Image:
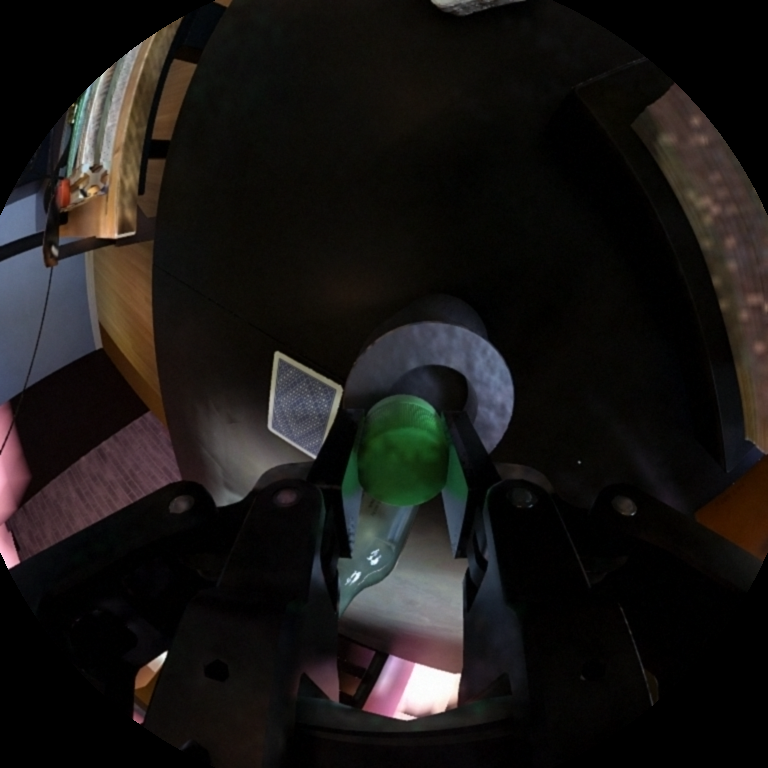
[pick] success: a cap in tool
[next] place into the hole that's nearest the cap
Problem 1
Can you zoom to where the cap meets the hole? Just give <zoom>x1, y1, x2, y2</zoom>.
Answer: <zoom>300, 280, 550, 530</zoom>
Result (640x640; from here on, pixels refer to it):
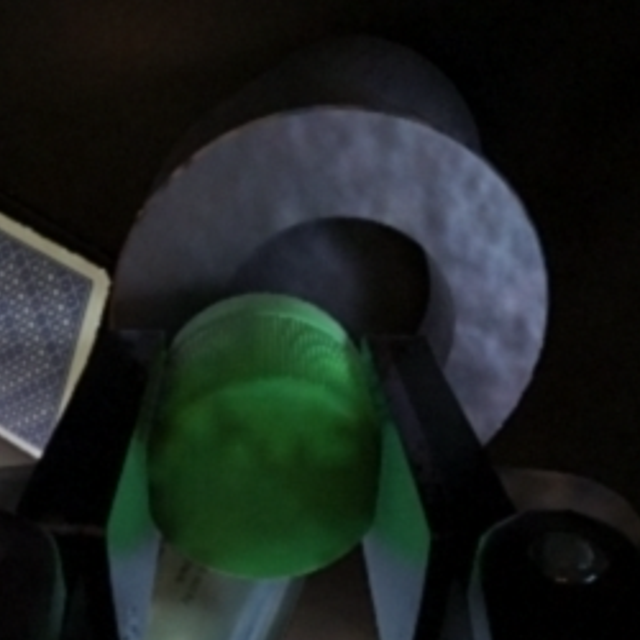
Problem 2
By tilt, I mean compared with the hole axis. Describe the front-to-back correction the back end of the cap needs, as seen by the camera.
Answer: Leaning away from the camera
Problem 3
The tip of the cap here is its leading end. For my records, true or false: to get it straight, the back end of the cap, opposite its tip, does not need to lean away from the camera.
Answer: False
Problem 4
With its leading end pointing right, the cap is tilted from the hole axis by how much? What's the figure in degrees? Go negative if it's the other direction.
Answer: 0.3
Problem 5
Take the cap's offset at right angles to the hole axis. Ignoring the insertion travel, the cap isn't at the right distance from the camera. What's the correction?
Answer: Bring it closer to the camera.
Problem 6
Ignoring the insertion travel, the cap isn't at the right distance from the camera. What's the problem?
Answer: It's too far from the camera.
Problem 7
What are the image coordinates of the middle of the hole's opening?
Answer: (336, 334)
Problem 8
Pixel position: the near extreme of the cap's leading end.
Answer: (245, 293)
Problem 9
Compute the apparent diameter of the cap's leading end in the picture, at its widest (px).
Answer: 199 px
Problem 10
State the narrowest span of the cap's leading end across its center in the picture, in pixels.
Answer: 176 px
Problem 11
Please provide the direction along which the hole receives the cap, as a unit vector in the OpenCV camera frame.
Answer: [0.03, -0.34, 0.94]
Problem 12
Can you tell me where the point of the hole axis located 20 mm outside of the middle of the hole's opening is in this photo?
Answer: (359, 418)
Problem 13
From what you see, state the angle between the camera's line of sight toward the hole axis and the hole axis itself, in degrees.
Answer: 26.2°
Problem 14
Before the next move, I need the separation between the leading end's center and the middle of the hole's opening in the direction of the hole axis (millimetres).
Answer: 2.9 mm
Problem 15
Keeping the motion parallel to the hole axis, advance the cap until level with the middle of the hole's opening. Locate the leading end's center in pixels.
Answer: (261, 375)
